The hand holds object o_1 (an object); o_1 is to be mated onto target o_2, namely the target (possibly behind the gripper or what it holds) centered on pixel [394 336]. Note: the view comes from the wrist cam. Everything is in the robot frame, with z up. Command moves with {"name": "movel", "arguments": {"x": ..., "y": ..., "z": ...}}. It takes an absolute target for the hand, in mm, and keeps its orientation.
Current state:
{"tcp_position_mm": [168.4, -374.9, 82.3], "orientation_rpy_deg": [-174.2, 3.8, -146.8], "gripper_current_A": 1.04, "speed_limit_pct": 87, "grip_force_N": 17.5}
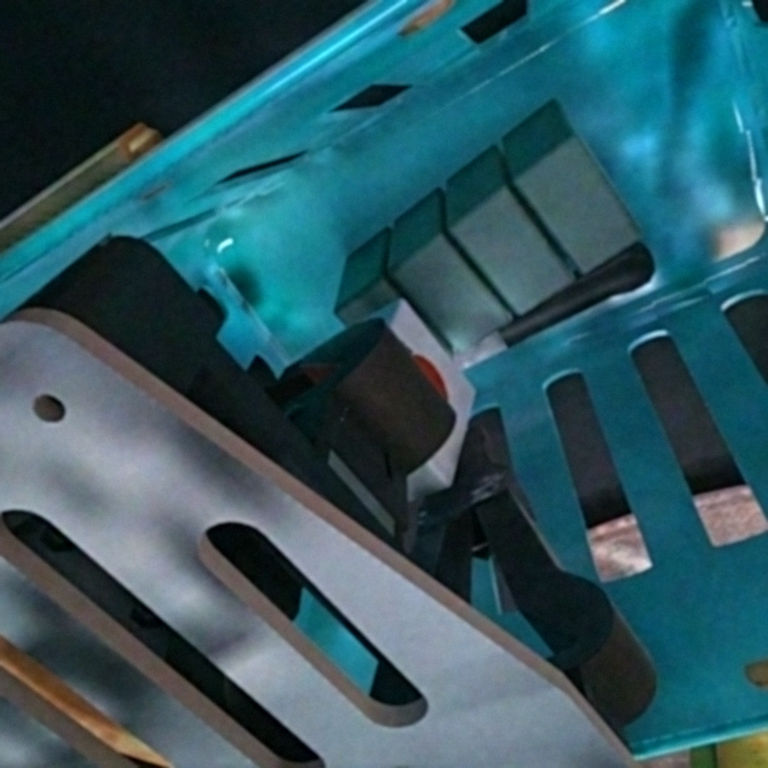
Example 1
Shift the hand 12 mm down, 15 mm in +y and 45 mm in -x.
{"name": "movel", "arguments": {"x": 123.4, "y": -359.9, "z": 70.3}}
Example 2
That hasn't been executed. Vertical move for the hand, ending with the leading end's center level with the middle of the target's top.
{"name": "movel", "arguments": {"x": 168.4, "y": -374.9, "z": 65.7}}
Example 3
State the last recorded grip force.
17.5 N
